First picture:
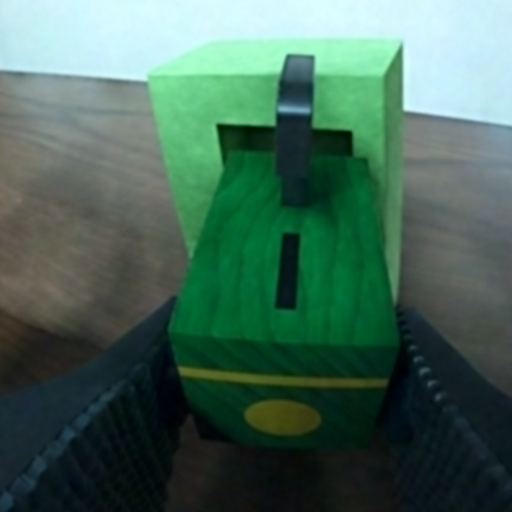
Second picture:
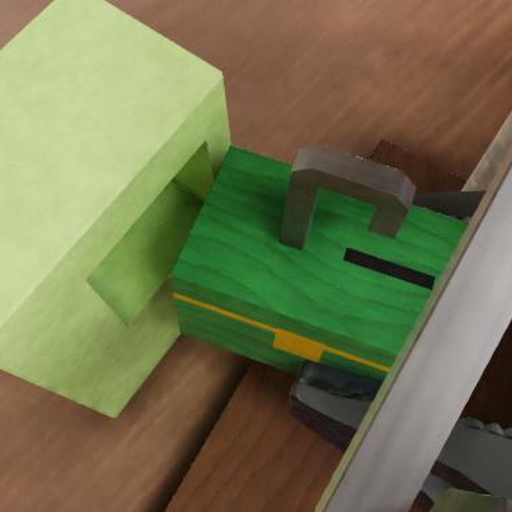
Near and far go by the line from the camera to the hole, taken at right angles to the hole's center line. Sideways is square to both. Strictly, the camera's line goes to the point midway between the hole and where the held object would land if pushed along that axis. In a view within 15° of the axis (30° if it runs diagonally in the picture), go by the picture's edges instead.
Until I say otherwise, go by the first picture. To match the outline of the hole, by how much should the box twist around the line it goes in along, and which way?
Anticlockwise, 7°.
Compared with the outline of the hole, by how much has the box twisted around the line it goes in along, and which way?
Clockwise, 7°.
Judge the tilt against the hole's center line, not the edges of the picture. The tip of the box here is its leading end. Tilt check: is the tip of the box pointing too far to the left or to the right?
left
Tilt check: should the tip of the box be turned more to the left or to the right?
right
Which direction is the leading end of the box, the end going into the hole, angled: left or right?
left
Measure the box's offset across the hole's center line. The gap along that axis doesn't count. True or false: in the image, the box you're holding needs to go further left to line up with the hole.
True
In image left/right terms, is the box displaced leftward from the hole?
No
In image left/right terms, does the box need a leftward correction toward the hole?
Yes
